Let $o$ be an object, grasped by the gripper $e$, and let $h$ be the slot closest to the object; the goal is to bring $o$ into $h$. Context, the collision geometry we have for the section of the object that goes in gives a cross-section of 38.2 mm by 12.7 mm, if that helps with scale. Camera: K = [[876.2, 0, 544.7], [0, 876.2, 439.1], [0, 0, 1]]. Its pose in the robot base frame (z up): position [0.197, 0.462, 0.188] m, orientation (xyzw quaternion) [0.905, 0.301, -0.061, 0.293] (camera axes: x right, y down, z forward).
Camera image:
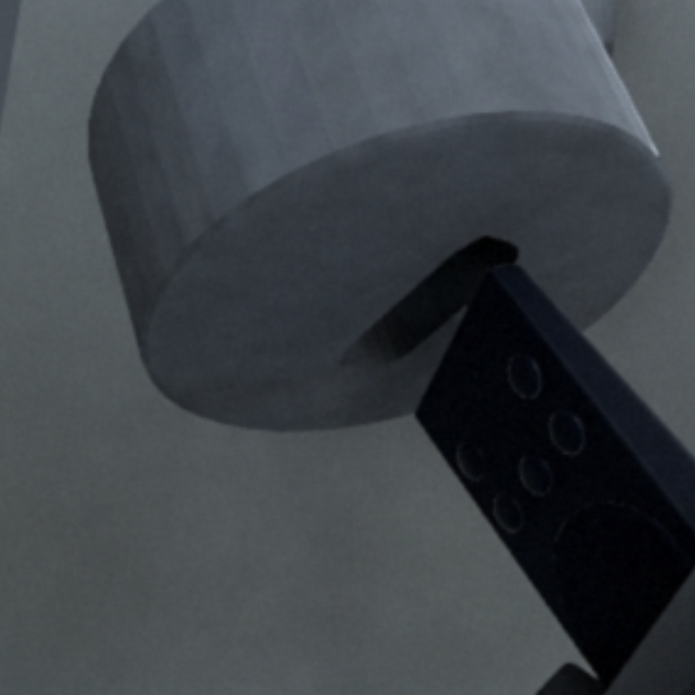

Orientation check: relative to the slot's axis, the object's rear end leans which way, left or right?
right

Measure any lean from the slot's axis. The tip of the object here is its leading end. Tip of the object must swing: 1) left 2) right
2

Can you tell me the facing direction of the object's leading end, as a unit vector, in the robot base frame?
[-0.90, 0.04, -0.43]

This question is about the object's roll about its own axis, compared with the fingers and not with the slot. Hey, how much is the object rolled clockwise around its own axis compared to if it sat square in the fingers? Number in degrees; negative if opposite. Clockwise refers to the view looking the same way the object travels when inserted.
-18.6

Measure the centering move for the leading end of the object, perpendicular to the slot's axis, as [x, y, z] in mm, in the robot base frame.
[-2.2, -2.8, 2.0]

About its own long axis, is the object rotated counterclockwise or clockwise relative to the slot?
counterclockwise

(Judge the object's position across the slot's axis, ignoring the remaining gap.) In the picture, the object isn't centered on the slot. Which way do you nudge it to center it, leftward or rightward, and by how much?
Leftward, 4.0 mm

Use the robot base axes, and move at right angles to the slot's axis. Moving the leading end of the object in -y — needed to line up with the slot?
yes

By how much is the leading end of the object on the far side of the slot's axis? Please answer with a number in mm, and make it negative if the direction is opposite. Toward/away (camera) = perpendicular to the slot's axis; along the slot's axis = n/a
0.0

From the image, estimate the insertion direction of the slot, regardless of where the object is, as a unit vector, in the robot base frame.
[-0.79, 0.22, -0.57]
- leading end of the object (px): [465, 340]
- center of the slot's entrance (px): [427, 308]
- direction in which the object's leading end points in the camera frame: [-0.58, -0.76, 0.28]
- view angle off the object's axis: 65.8°
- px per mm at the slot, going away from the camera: 2.7
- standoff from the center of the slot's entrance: 8.0 mm
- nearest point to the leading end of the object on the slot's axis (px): [443, 348]
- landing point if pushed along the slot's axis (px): [449, 300]
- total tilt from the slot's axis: 14.5°
